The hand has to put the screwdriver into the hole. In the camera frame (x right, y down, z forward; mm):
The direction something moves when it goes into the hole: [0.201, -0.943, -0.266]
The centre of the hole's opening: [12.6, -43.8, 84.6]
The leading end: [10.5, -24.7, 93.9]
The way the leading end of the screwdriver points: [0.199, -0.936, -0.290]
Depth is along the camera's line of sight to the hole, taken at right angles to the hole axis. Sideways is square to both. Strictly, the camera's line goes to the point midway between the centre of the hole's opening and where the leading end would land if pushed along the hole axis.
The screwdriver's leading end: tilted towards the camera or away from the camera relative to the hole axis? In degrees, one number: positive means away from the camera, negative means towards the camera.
-1
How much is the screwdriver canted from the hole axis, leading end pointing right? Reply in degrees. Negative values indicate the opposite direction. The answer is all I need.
0
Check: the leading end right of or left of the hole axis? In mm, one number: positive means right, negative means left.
+1.7
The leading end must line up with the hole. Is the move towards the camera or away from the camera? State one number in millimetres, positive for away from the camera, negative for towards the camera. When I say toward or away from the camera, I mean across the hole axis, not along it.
-3.9
